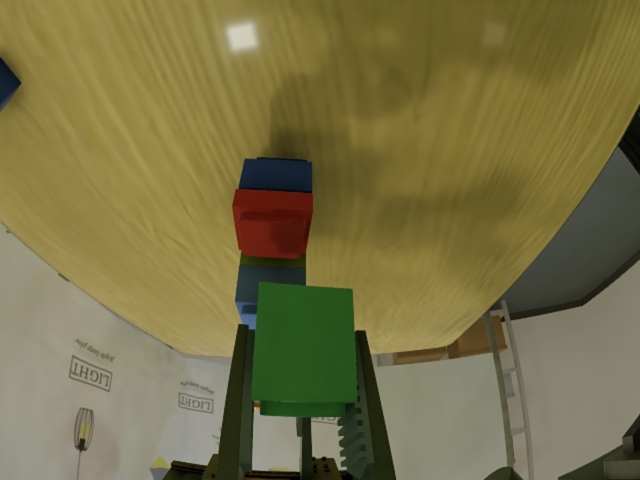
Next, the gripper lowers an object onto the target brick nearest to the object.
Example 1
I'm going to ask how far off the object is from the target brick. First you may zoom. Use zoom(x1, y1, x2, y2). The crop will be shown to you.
zoom(160, 140, 500, 480)
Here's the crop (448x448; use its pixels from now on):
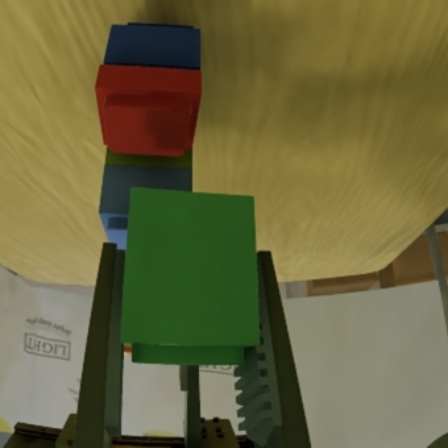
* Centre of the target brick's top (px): [146, 133]
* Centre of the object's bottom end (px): [186, 213]
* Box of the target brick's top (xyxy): [100, 105, 192, 157]
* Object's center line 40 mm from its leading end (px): [183, 352]
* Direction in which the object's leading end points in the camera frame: [0.00, -0.84, 0.54]
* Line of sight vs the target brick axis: 56.4 degrees
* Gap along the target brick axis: 0.026 m
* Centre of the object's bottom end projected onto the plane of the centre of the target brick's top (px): [187, 138]
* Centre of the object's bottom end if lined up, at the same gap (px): [140, 209]
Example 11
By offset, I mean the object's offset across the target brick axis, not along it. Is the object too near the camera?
No
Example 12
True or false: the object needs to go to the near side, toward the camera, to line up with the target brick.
True
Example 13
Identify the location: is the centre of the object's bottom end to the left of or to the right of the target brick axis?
Right
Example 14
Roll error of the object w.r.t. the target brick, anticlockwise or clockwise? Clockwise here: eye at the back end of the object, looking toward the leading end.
Clockwise
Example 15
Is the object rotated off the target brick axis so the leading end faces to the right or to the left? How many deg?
Right, 0.5 degrees
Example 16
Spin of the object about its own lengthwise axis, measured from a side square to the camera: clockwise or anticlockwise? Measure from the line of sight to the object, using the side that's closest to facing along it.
Clockwise
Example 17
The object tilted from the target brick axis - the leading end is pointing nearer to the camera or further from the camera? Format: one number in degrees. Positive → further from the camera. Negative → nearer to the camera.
-1.8
